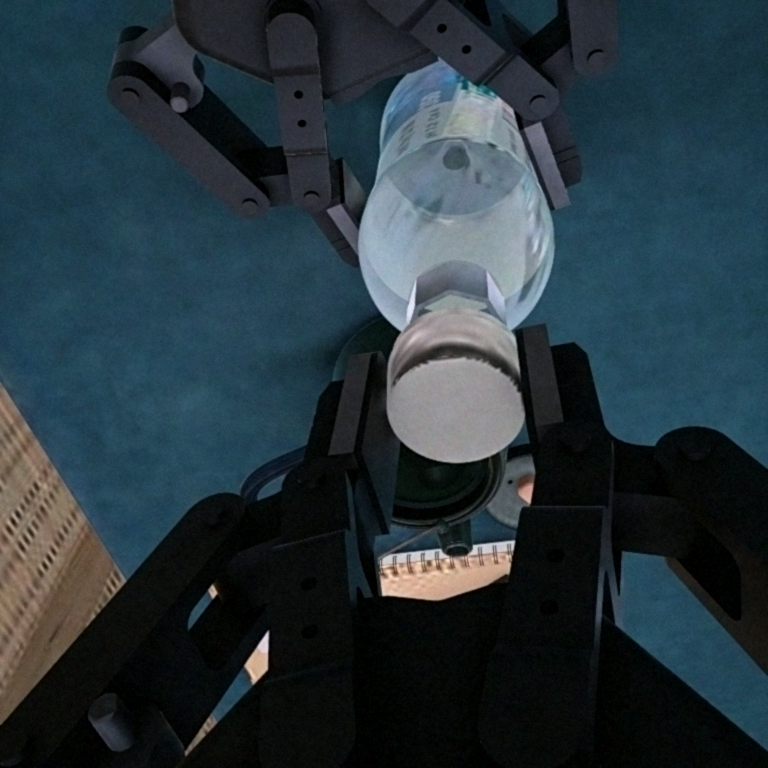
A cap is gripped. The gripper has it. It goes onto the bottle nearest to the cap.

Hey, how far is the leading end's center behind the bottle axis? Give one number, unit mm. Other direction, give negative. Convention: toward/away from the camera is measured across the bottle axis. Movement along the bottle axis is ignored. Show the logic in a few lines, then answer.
Leading end at [456, 361], bottle at [455, 334]
Gap along the axis ≈ 18.1 mm
Pushed straight on, it lands at [456, 321]
Its miss has a component of 13.2 px toward the viewer
Scale that way ≈ 3.41 px/mm
Offset = 13.2 / 3.41 = 3.9 mm
Final answer: -3.9
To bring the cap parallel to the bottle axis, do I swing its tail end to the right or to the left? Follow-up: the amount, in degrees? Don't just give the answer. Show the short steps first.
Leading end at [456, 361]
10 mm back along its center line: [456, 387]
If it were straight, that would be at [455, 387]
The difference has a component of 0.2 px to the right
At about 4.53 px/mm, that's 0.2 / 4.53 = 0.0 mm
Its tail end leans asin(0.0 / 10) = 0° that way
Final answer: 0°
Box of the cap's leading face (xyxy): [391, 306, 521, 412]
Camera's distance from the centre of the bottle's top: 21.3 cm
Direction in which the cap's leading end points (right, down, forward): [0.06, -0.59, 0.80]
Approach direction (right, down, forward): [0.07, -0.58, 0.81]
